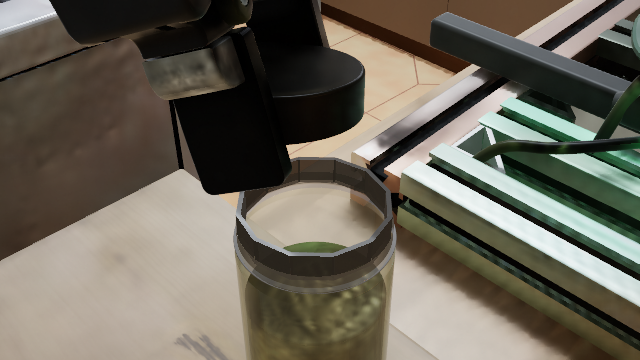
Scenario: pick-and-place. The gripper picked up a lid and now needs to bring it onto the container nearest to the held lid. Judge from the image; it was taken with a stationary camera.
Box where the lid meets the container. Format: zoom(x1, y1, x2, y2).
zoom(120, 0, 480, 360)
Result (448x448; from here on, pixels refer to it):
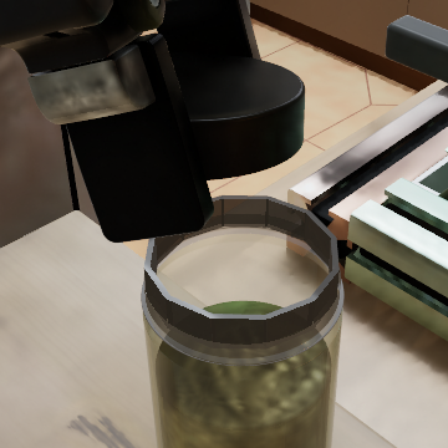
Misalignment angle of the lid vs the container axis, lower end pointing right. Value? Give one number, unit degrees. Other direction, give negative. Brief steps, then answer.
Lower end at (188, 137)
10 mm back along its center line: (187, 93)
If it were straight, that would be at (186, 97)
The difference has a component of 1.3 px right
At about 4.68 px/mm, that's 1.3 / 4.68 = 0.3 mm
Its top leans asin(0.3 / 10) = 2° that way, so its lower end points left
=> -2
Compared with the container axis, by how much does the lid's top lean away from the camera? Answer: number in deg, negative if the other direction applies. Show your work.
Lower end at (188, 137)
10 mm back along its center line: (187, 93)
If it were straight, that would be at (186, 97)
The difference has a component of 5.1 px farther from the camera
At about 2.36 px/mm, that's 5.1 / 2.36 = 2.2 mm
Its top leans asin(2.2 / 10) = 13° that way, so its lower end points closer to the camera
=> 13
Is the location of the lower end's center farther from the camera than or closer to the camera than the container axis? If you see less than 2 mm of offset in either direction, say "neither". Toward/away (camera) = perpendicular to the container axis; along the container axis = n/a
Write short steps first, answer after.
Lower end at (188, 137), container at (241, 252)
Gap along the axis ≈ 23.5 mm
Pushed straight on, it lands at (192, 221)
Its miss has a component of 32.1 px farther from the camera
Scale that way ≈ 2.72 px/mm
Offset = 32.1 / 2.72 = 11.8 mm
=> farther
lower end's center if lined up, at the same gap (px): (240, 166)
